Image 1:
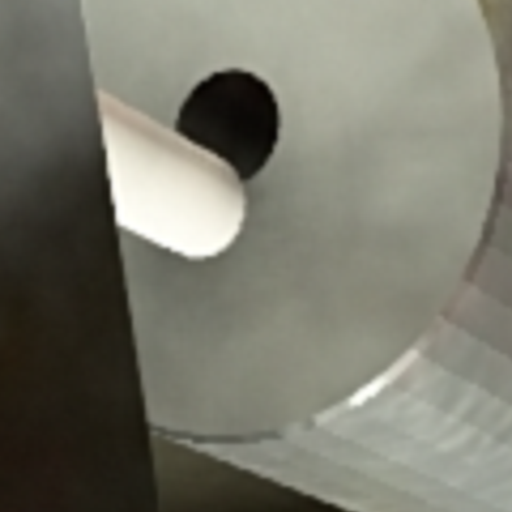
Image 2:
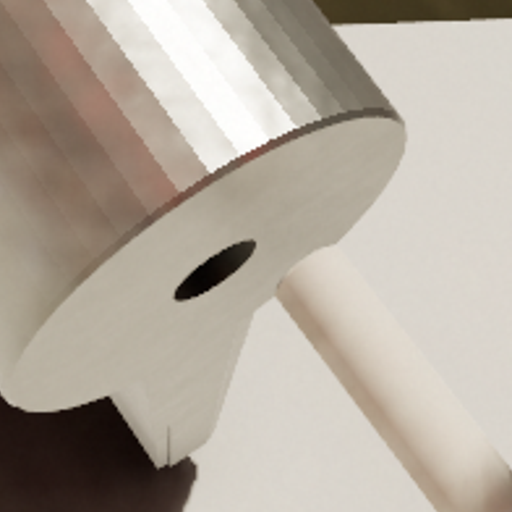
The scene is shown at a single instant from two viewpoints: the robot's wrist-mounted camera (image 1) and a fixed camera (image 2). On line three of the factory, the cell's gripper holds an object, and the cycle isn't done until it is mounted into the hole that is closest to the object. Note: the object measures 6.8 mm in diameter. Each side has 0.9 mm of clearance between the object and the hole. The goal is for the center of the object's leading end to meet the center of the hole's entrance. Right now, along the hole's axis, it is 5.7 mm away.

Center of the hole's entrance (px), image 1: (226, 127)
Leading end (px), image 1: (203, 207)
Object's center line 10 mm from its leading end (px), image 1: (125, 166)
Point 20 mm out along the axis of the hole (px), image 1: (71, 29)
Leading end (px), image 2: (304, 269)
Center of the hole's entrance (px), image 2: (215, 270)
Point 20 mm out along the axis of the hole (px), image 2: (346, 457)
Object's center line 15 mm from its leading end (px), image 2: (412, 410)
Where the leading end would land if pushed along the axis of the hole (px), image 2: (267, 216)
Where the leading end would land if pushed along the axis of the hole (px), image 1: (245, 230)
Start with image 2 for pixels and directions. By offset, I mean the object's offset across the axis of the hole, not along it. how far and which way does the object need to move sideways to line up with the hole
6.3 mm left
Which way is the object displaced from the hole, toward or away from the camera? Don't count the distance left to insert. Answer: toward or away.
toward
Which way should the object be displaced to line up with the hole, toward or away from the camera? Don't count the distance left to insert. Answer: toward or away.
away
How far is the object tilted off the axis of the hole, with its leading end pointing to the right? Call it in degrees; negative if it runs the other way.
-2
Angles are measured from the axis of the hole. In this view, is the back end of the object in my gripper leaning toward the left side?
No
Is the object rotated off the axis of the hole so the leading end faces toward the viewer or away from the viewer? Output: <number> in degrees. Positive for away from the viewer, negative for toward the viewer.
2
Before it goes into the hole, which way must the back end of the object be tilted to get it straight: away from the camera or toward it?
The back end must be tilted 2° away from the camera.
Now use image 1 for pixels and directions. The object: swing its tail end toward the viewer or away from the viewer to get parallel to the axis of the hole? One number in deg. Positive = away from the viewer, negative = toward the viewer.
2
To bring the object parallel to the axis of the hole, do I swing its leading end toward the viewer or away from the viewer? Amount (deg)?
2 deg toward
